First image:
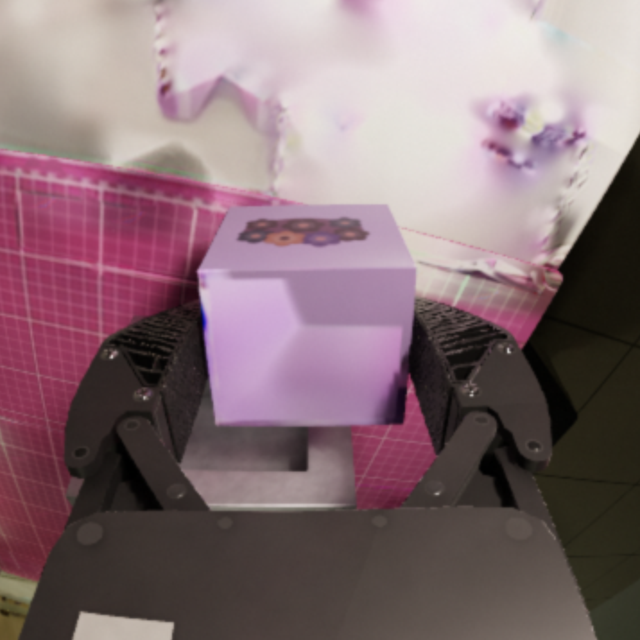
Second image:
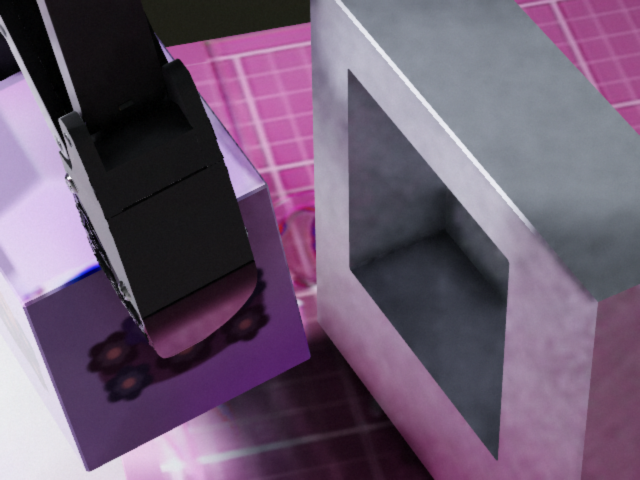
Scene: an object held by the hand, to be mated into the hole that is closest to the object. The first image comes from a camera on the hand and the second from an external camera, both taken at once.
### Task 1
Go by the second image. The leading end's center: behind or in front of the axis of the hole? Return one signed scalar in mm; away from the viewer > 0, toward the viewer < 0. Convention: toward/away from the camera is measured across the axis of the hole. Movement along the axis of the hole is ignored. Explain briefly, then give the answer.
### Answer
The second image: leading end at x=227, y=184, hole at x=423, y=265
The first image: leading end at x=309, y=375, hole at x=230, y=410
Let g be the gap along the axis, d the offset away from the second image's camera, and s the offset downward in the second image
s ≈ -34.9 mm
In the second image it looks 35.4 mm out along the axis: 0.93 g + 0.36 d + 0.01 s = 35.4
In the first image it looks 33.9 mm across the axis (right is positive): 0.82 d - 0.57 s = 33.9
Solving: g = 31.8 mm, d = 17.1 mm
So: 17.1
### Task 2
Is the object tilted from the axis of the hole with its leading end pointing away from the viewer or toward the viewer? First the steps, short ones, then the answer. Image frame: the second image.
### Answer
If it were straight, the object would be seen about 73° from end-on
It's seen about 79° from end-on
Its rear end leans 79 - 73 = 6° away from the viewer, so its leading end points toward the viewer
So: Toward
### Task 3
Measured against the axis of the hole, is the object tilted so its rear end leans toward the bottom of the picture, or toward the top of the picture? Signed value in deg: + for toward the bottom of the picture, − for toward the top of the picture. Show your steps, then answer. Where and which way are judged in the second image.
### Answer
Leading end at x=227, y=184
50 mm back along its center line: x=40, y=281
If it were straight, that would be at x=34, y=259
The difference has a component of 22.0 px toward the bottom of the picture
At about 4.32 px/mm, that's 22.0 / 4.32 = 5.1 mm
Its rear end leans asin(5.1 / 50) = 6° that way, so its leading end points toward the top of the picture
So: 6
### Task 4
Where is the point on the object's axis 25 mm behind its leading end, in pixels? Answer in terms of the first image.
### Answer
x=308, y=321
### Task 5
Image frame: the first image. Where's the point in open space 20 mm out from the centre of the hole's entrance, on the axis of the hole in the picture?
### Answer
x=224, y=379
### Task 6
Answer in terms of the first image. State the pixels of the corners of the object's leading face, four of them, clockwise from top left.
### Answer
x=236, y=335, x=383, y=332, x=404, y=425, x=215, y=428
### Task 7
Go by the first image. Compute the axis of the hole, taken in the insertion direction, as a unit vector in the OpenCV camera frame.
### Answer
[-0.02, 0.79, 0.62]
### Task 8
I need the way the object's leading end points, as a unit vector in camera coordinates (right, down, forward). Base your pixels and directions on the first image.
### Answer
[-0.01, 0.87, 0.49]
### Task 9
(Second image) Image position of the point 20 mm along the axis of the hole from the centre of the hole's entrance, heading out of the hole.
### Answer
x=348, y=296
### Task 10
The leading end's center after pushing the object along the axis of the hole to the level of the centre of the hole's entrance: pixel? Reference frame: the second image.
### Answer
x=345, y=138
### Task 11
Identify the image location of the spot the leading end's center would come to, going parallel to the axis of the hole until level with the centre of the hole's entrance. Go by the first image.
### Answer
x=311, y=426
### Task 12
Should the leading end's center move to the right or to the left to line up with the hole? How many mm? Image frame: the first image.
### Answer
35.7 mm left
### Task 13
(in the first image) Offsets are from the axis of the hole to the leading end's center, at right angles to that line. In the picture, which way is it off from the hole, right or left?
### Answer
right
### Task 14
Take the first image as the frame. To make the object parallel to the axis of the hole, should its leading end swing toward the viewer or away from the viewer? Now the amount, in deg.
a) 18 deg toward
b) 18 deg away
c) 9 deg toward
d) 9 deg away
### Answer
d
